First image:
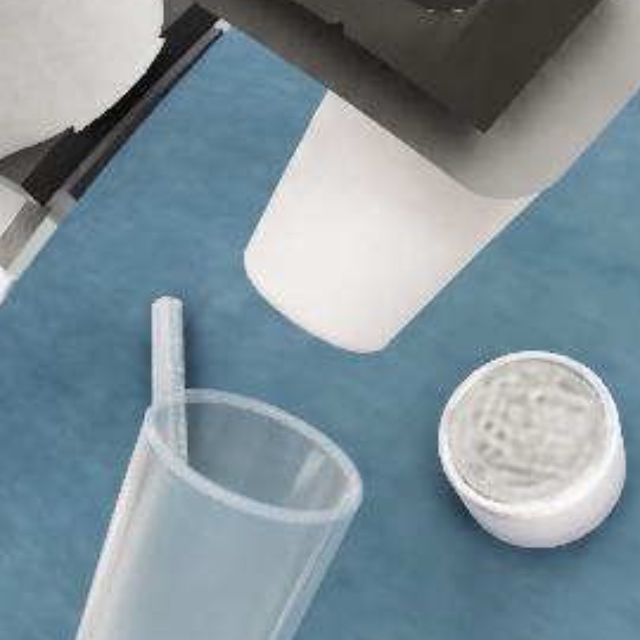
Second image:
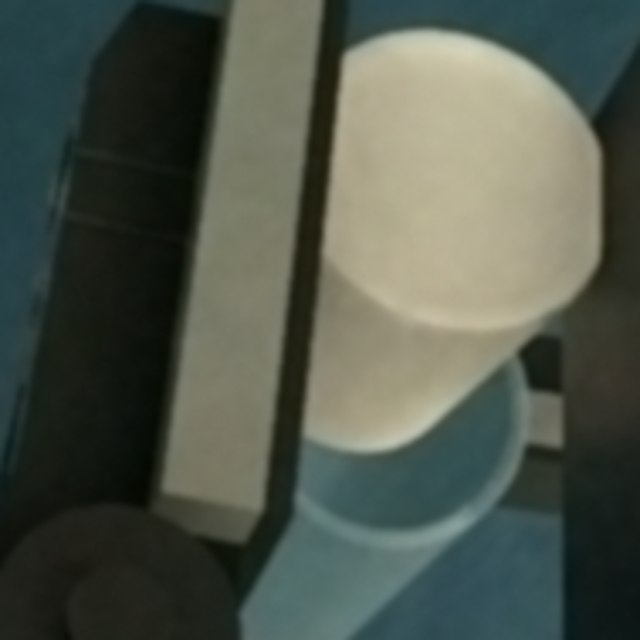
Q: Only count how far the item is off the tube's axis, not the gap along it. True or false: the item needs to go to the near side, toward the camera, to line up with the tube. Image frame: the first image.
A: True

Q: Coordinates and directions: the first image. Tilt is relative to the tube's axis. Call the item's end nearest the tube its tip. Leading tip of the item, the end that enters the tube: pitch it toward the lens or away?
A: Toward the lens

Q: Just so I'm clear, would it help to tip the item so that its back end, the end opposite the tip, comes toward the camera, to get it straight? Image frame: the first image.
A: No

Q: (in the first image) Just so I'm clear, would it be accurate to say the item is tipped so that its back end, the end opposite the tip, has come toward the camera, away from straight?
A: Yes

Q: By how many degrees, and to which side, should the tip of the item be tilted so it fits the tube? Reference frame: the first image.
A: 11° to the right

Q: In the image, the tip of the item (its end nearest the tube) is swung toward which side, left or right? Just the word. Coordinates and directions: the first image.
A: left
